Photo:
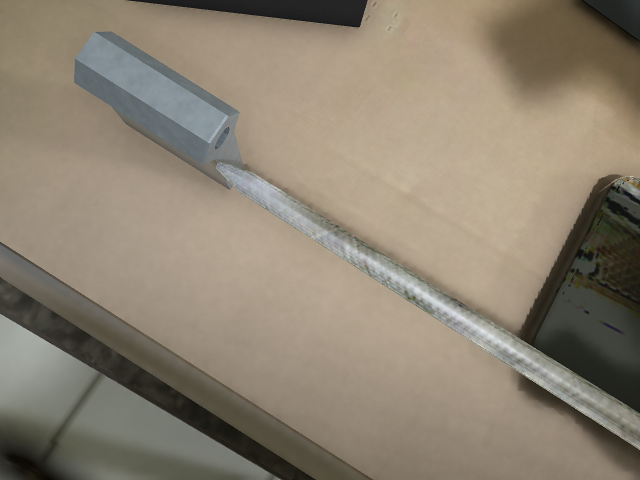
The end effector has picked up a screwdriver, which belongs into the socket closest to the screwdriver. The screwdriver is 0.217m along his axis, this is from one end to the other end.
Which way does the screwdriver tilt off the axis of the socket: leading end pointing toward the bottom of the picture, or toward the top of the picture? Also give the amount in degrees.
Down, 1°
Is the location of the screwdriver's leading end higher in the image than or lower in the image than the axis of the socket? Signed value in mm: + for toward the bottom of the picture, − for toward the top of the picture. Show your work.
Leading end at (218, 165), socket at (222, 138)
Gap along the axis ≈ 3.0 mm
Pushed straight in, it lands at (208, 158)
Its miss has a component of 24.9 px toward the bottom of the picture
Scale that way ≈ 4.26 px/mm
Offset = 24.9 / 4.26 = 5.8 mm
=> 5.8
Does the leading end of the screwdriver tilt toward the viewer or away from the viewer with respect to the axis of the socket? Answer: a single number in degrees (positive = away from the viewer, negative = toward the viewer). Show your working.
If it were straight, the screwdriver would be seen about 77° from end-on
It's seen about 58° from end-on
Its tail end leans 77 - 58 = 19° toward the viewer, so its leading end points away from the viewer
=> 19
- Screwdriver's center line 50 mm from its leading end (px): (394, 275)
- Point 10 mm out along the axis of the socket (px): (257, 160)
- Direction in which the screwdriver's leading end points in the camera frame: [-0.78, -0.50, 0.38]
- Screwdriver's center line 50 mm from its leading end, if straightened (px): (400, 280)
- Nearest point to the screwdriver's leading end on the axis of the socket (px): (232, 145)
